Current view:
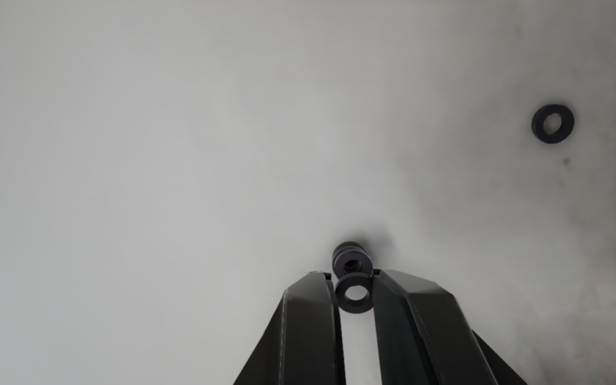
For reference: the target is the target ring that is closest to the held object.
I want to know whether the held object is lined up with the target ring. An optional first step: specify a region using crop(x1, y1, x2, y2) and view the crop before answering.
crop(290, 200, 420, 330)
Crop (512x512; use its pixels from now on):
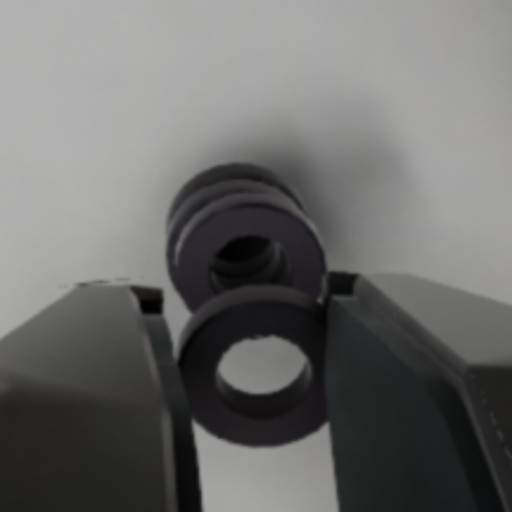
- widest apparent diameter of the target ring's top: 151 px
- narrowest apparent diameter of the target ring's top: 136 px
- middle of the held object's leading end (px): [260, 355]
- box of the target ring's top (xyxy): [176, 204, 327, 341]
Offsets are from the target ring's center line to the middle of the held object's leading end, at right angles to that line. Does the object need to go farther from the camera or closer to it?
Farther from the camera, by 2.5 mm.
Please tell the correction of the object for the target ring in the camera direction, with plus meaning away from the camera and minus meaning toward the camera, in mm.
+2.5 mm
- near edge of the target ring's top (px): [239, 205]
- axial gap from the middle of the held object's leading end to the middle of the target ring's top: 15.5 mm
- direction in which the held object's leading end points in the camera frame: [0.01, -0.37, 0.93]
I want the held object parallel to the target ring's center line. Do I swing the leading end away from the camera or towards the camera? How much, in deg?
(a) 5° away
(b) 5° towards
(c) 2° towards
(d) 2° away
a
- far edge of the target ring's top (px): [262, 341]
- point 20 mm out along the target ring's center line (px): [279, 436]
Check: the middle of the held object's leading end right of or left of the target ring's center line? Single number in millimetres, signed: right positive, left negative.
-0.3
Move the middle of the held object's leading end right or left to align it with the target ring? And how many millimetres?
right, 0.3 mm
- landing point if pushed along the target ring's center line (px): [240, 239]
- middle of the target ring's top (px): [251, 274]
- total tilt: 5°
